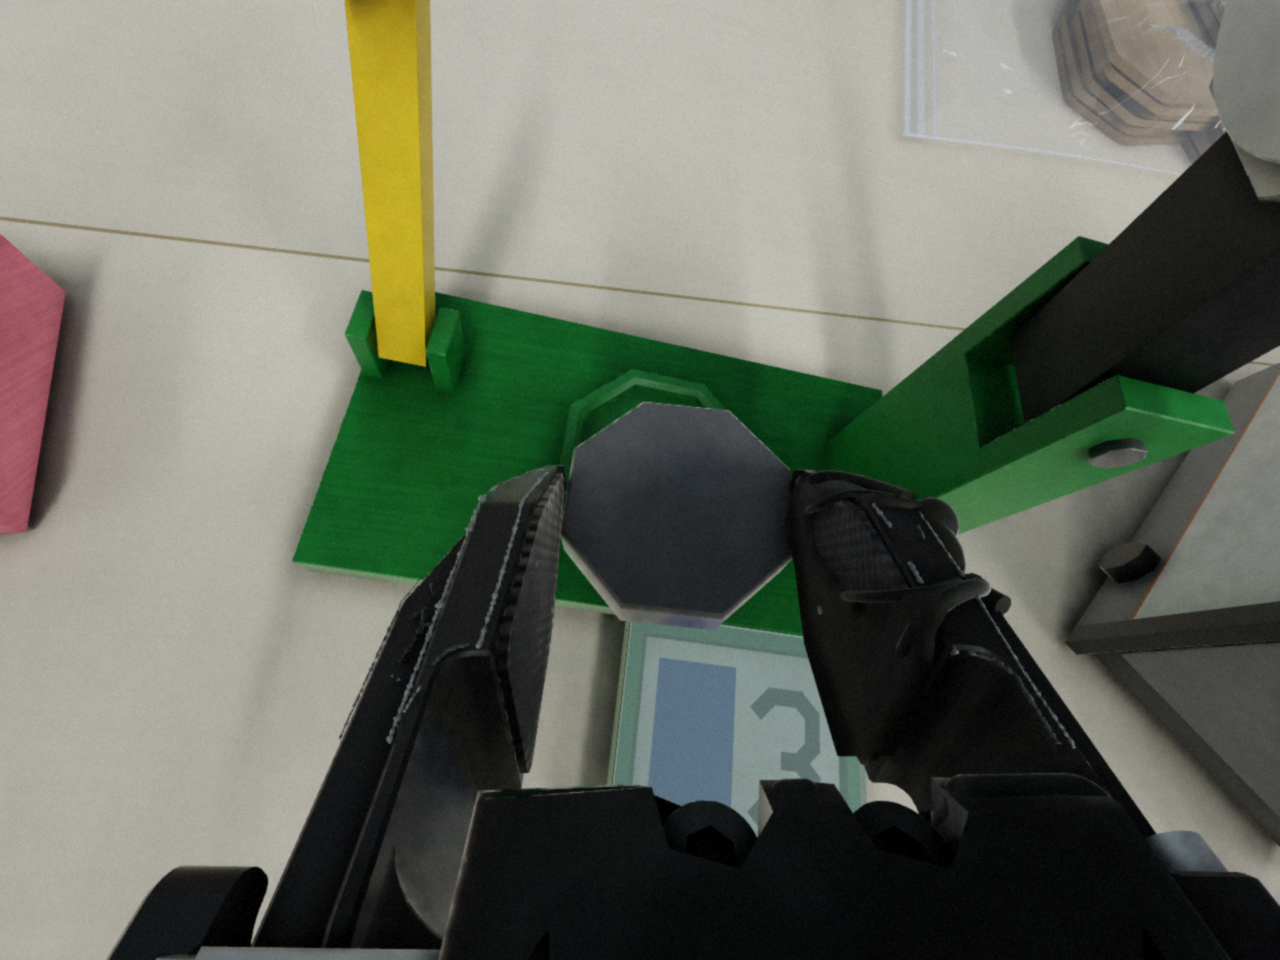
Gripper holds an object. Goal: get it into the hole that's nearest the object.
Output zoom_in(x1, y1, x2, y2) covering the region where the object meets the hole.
zoom_in(290, 240, 1000, 950)
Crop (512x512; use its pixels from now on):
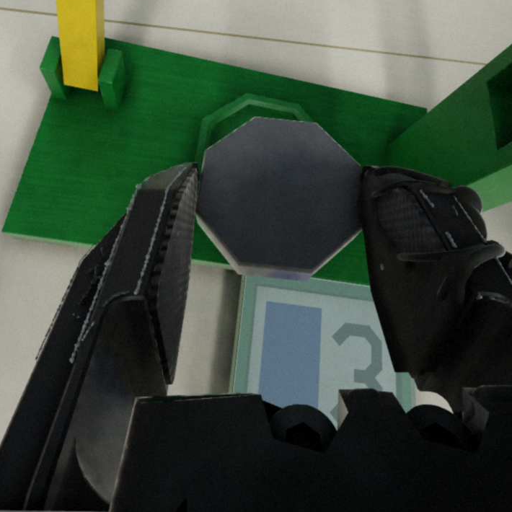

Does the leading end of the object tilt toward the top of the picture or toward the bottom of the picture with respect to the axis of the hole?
Down

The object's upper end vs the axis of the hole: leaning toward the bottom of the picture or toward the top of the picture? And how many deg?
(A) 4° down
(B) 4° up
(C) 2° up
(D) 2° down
B

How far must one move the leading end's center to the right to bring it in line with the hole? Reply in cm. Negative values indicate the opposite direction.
+0.40

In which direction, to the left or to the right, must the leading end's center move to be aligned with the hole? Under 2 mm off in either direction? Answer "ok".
Right

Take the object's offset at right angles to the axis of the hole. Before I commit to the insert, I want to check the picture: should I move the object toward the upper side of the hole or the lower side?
Move it toward the upper side in the picture.

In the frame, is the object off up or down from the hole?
down

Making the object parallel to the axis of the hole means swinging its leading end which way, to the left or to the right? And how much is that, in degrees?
Left, 9°

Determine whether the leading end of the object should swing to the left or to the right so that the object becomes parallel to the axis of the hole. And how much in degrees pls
Left, 9°

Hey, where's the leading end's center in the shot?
(277, 202)

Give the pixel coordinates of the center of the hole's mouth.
(266, 157)

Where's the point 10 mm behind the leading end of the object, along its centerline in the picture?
(280, 189)

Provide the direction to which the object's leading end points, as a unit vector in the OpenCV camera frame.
[-0.04, 0.44, 0.90]

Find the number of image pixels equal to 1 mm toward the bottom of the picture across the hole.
2.4

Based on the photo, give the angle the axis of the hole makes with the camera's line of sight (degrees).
27°

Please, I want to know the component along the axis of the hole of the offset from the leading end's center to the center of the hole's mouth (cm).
2.82 cm

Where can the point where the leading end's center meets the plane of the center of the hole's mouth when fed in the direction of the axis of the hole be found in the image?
(256, 225)
